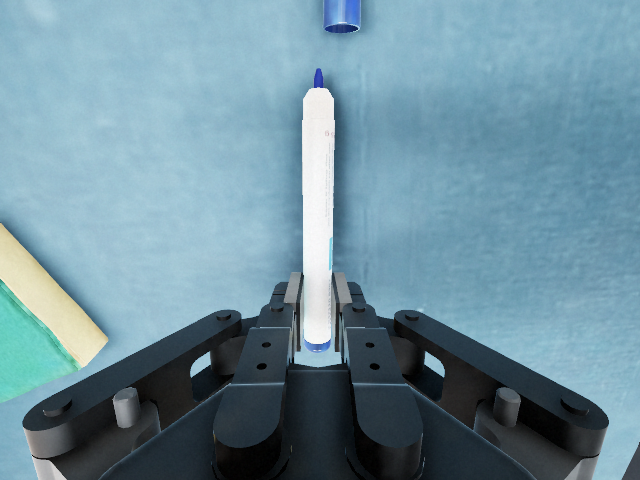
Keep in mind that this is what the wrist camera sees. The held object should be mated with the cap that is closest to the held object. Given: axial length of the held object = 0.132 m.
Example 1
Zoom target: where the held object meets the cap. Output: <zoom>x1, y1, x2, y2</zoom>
<zoom>230, 0, 390, 160</zoom>
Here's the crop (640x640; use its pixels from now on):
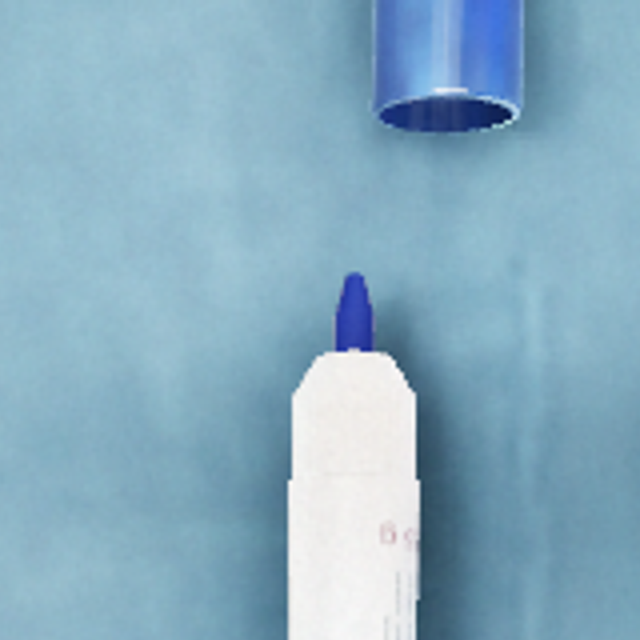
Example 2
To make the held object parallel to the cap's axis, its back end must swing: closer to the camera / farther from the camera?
Farther
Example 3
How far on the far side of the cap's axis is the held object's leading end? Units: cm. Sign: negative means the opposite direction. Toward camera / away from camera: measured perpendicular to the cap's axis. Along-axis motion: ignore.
-0.2
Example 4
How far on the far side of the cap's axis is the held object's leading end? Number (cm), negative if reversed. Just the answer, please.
-0.2
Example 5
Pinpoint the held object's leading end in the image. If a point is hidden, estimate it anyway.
(354, 275)
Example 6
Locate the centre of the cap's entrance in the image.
(445, 115)
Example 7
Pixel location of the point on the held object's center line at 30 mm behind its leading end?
(353, 575)
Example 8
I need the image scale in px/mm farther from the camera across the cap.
2.5
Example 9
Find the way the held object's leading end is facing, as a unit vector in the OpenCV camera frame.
[0.01, -0.97, -0.25]
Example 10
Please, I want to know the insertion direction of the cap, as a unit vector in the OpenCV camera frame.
[0.00, -0.93, -0.37]
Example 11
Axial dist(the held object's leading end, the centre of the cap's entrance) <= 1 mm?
No
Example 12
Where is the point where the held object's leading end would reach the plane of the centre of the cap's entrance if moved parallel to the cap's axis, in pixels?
(354, 111)
